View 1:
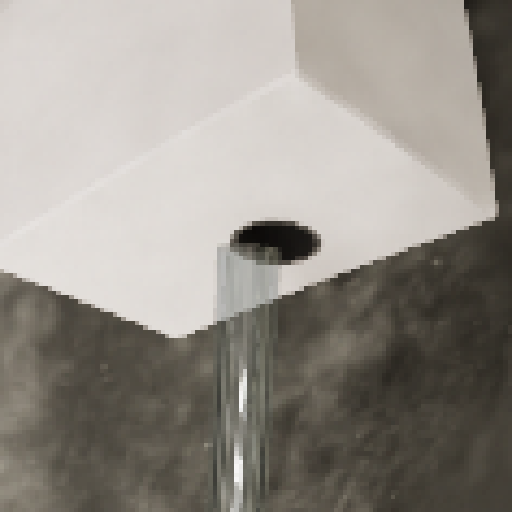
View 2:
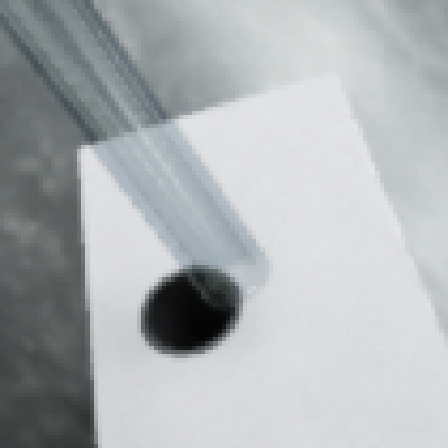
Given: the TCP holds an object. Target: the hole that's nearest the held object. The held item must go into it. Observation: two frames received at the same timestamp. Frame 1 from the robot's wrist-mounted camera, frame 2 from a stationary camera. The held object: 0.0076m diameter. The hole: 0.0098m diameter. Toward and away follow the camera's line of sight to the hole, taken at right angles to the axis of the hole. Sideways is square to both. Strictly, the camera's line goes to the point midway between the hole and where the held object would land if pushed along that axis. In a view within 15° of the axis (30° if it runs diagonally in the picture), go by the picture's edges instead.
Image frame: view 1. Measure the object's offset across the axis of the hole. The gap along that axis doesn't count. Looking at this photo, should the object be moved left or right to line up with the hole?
It should be moved right.
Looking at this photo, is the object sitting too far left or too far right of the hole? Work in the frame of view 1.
It's sitting too far left.
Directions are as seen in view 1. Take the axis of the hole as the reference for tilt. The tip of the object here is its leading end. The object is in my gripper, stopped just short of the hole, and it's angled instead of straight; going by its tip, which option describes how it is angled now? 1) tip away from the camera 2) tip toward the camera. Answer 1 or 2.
2
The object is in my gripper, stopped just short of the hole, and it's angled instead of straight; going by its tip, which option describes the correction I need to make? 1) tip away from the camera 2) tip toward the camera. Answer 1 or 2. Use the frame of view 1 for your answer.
1
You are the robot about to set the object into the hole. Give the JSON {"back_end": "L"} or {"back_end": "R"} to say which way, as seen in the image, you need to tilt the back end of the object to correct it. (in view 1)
{"back_end": "R"}
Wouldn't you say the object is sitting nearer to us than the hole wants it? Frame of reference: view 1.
Yes
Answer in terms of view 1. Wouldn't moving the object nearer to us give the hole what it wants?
No
